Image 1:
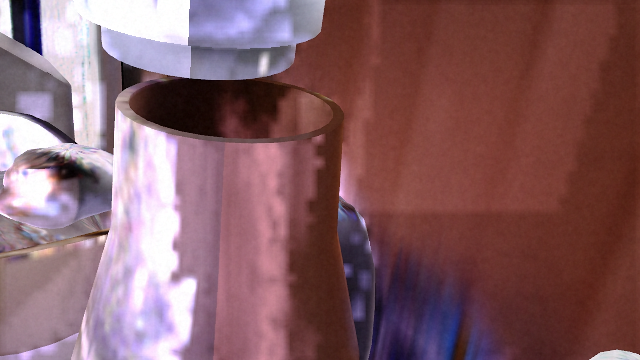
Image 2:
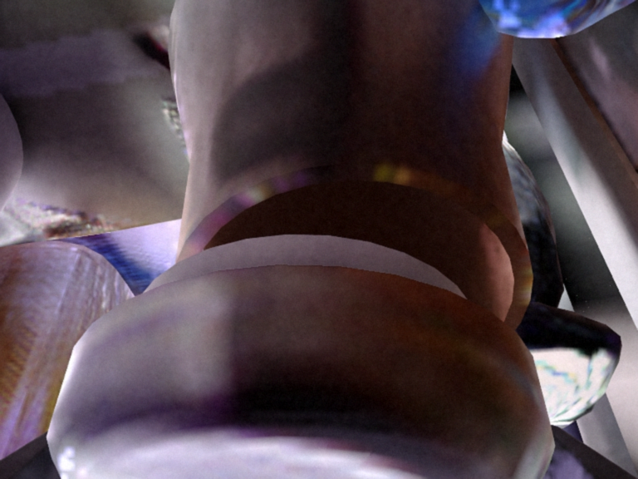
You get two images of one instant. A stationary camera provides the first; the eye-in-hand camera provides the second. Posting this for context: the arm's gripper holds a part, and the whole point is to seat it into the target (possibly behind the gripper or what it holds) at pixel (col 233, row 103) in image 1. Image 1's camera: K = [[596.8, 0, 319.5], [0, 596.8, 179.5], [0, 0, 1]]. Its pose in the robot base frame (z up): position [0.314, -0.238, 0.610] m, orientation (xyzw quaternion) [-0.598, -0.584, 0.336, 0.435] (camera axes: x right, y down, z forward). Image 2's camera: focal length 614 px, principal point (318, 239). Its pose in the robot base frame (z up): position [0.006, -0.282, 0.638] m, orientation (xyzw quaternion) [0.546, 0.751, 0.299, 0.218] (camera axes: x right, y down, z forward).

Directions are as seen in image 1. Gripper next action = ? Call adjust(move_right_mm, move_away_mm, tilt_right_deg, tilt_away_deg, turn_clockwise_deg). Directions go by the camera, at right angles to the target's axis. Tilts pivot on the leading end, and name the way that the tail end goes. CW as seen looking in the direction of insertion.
adjust(12.0, -6.1, -1, 5, 0)
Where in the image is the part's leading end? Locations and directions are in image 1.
(201, 47)
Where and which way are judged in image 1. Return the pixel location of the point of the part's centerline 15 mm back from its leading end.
(203, 4)
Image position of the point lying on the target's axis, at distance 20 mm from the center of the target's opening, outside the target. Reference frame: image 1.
(236, 47)
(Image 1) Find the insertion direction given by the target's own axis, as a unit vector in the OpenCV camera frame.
[-0.11, 0.91, 0.40]
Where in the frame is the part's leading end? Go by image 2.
(304, 347)
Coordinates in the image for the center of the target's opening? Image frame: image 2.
(351, 306)
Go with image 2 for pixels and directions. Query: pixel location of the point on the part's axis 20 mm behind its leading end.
(302, 447)
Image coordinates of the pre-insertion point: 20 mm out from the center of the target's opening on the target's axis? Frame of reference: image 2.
(354, 382)
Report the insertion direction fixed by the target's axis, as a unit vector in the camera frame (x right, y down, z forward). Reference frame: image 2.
[0.00, -0.69, 0.73]
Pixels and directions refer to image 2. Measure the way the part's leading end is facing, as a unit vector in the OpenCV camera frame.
[0.00, -0.75, 0.66]
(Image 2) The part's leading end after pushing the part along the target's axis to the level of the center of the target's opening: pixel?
(306, 279)
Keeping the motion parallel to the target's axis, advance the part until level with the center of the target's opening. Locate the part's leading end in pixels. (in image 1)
(200, 96)
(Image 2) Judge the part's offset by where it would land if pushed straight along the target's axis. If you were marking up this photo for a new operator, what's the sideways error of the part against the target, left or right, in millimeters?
Left, 9.8 mm
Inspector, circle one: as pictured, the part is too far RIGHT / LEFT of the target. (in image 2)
Left
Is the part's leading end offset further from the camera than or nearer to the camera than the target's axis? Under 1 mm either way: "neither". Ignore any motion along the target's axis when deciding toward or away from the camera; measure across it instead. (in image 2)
nearer
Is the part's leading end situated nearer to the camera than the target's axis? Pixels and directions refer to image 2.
yes
